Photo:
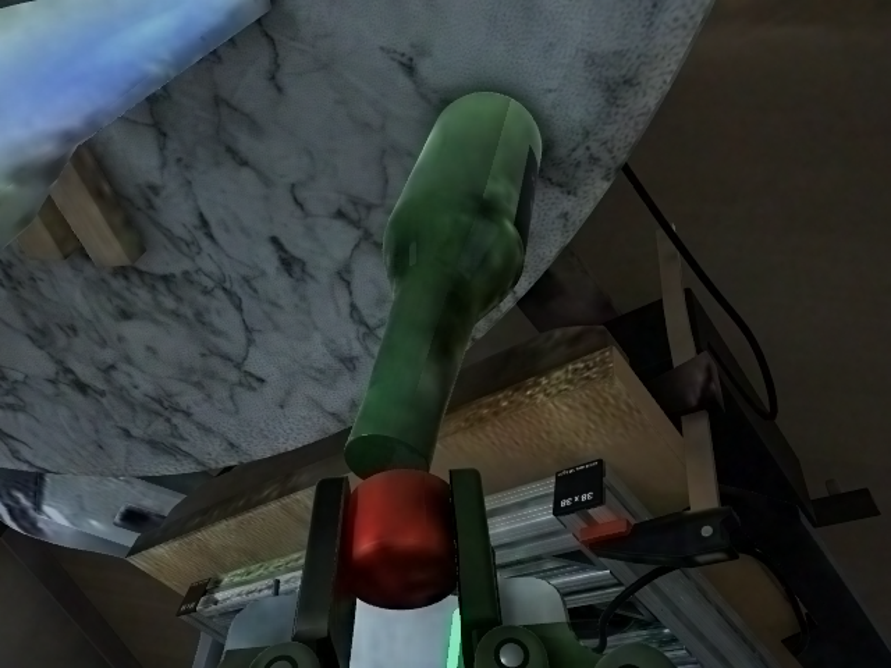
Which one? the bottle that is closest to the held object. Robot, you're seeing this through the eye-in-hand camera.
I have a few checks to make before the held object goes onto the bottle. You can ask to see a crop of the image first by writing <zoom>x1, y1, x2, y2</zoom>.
<zoom>310, 360, 590, 640</zoom>
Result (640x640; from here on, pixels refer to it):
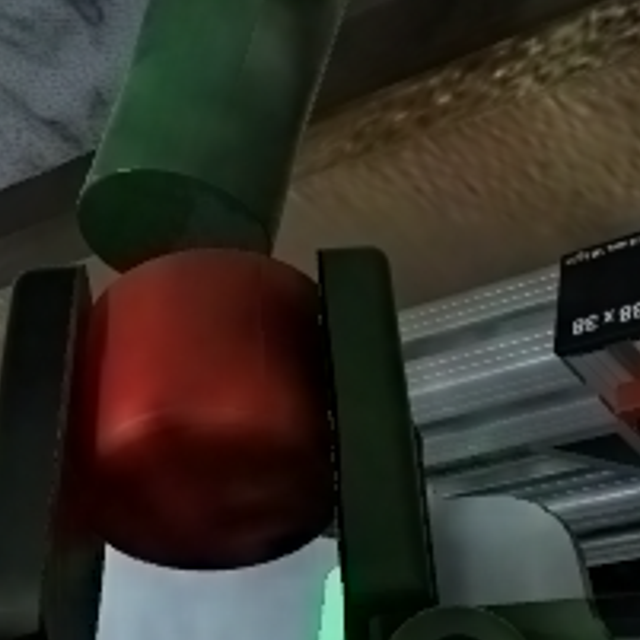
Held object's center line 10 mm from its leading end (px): [213, 419]
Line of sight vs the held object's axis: 51°
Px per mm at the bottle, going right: 9.5
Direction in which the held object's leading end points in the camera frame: [-0.06, -0.59, 0.80]
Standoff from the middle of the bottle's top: 11 mm
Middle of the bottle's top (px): [172, 236]
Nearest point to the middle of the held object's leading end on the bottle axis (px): [144, 325]
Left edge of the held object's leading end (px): [87, 318]
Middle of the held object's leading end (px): [213, 332]

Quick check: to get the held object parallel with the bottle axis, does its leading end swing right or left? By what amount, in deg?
12° right

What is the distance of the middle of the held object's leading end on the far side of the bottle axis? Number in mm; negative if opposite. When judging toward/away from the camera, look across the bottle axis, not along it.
-2

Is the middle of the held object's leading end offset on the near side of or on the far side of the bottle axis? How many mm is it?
2 mm to the near side
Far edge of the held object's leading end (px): [192, 409]
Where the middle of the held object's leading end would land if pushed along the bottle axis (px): [238, 242]

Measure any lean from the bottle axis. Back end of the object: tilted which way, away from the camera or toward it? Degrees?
Toward the camera, 8°

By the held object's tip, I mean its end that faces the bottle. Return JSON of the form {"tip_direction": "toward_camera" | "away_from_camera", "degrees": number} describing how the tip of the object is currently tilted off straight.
{"tip_direction": "away_from_camera", "degrees": 8}
